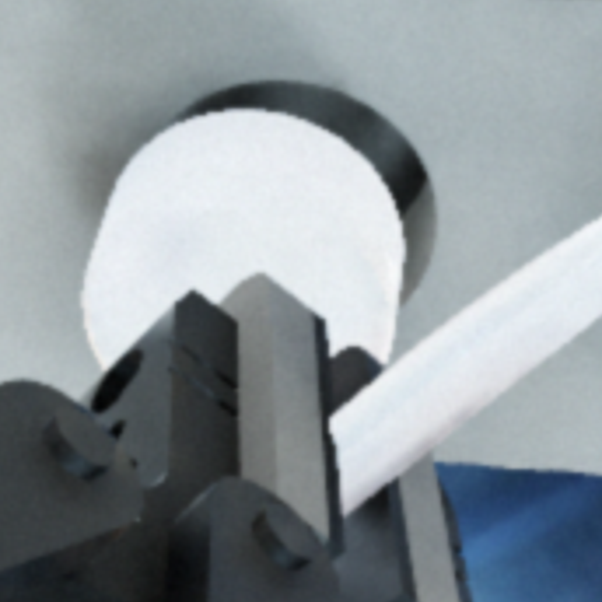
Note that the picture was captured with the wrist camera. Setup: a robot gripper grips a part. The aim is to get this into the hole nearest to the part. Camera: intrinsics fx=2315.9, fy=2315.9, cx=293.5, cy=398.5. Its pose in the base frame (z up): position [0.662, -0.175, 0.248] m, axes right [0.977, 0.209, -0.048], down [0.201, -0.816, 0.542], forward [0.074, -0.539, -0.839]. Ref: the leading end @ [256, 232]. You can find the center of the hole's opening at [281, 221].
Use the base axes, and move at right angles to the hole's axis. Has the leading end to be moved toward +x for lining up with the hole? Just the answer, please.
yes

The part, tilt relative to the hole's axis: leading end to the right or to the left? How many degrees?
3° right

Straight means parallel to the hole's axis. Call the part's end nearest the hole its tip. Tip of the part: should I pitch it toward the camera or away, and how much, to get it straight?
Away, 4°

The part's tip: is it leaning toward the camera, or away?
toward

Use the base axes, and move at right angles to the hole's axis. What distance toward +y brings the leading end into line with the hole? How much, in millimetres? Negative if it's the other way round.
+0.6

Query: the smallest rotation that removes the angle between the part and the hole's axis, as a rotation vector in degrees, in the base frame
[-5, 2, 0]

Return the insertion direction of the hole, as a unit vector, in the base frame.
[0.00, 0.00, -1.00]

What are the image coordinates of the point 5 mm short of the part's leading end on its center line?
[250, 259]

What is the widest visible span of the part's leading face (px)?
294

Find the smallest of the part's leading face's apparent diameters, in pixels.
245

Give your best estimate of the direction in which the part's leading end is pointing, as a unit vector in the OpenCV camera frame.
[0.11, -0.60, 0.79]

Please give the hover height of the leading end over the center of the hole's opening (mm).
2.4

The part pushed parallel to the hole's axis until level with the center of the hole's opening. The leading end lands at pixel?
[258, 221]

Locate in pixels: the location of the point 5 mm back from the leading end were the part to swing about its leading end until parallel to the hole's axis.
[253, 256]

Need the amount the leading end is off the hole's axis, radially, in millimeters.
2.5
